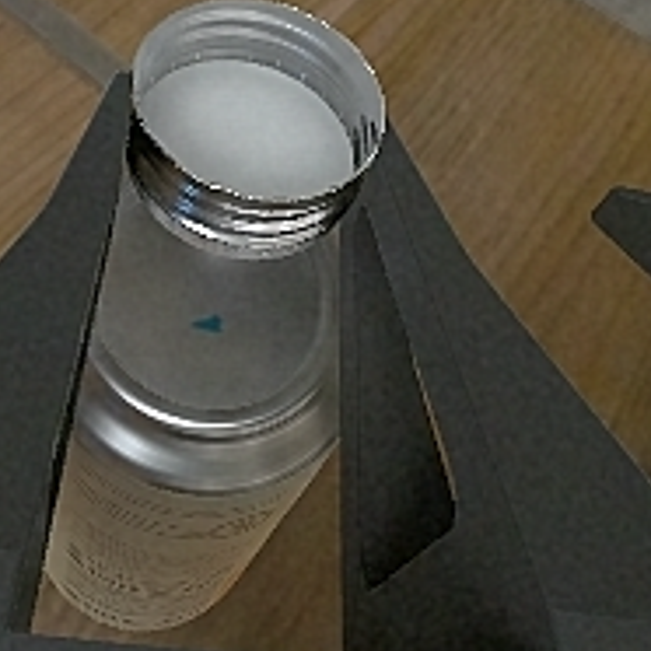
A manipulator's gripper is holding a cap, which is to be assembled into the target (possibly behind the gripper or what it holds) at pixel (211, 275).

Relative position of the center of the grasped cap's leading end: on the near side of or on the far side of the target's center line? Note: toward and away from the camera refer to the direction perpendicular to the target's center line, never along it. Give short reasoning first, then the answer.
Bottom at (239, 156), target at (211, 275)
Gap along the axis ≈ 31.4 mm
Pushed straight in, it lands at (212, 247)
Its miss has a component of 26.2 px to the far side
Scale that way ≈ 5.18 px/mm
Offset = 26.2 / 5.18 = 5.1 mm
Answer: far side
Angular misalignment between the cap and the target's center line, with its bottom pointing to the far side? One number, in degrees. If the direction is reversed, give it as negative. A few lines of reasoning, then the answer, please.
If it were straight, the cap would be seen about 33° from end-on
It's seen about 38° from end-on
Its back end leans 38 - 33 = 5° to the far side, so its bottom points to the near side
Answer: -5
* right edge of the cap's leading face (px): (351, 193)
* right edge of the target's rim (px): (330, 316)
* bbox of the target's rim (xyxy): [87, 165, 331, 407]
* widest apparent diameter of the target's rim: 251 px
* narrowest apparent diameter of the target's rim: 235 px
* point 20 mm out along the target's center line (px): (228, 221)
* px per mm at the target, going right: 5.6
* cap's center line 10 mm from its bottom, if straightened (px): (249, 121)
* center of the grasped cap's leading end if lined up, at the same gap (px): (239, 185)
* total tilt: 5 deg
